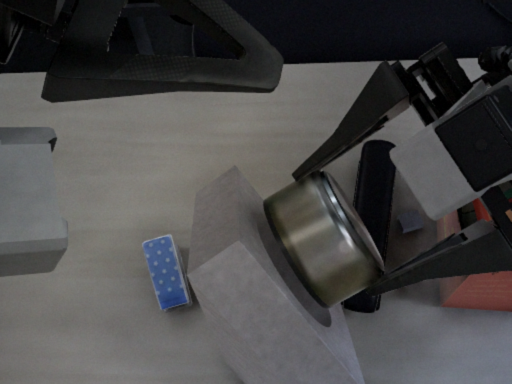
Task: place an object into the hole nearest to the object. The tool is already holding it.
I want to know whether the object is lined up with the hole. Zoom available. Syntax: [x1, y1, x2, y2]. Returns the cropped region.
[190, 150, 400, 360]
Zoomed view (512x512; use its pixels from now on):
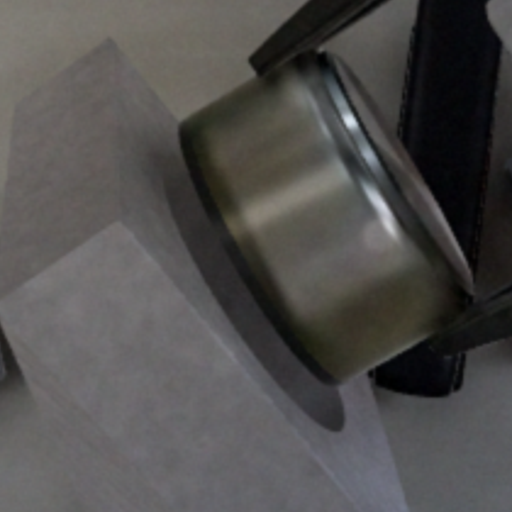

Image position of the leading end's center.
(261, 251)

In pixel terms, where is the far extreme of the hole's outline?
(279, 278)

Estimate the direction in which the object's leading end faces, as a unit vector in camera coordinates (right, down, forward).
[-0.84, 0.51, 0.19]

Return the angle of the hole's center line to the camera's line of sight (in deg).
78°

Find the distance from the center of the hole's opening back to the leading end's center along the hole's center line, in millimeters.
6.4 mm

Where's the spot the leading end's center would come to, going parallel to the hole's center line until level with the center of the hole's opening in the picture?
(238, 266)

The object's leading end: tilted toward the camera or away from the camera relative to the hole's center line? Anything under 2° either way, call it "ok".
ok

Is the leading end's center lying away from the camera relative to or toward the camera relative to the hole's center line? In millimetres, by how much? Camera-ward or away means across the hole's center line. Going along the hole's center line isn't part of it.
Hard to tell from this view: somewhere between 2.0 mm toward and 9.0 mm away. A closer look or another angle would help.

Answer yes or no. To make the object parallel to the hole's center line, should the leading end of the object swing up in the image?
No

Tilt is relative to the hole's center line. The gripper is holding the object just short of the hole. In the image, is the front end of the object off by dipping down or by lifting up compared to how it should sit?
up

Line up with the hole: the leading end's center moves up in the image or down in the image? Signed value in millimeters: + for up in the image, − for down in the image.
-7.7

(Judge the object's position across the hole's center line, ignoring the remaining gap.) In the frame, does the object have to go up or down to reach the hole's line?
It has to go down in the frame.
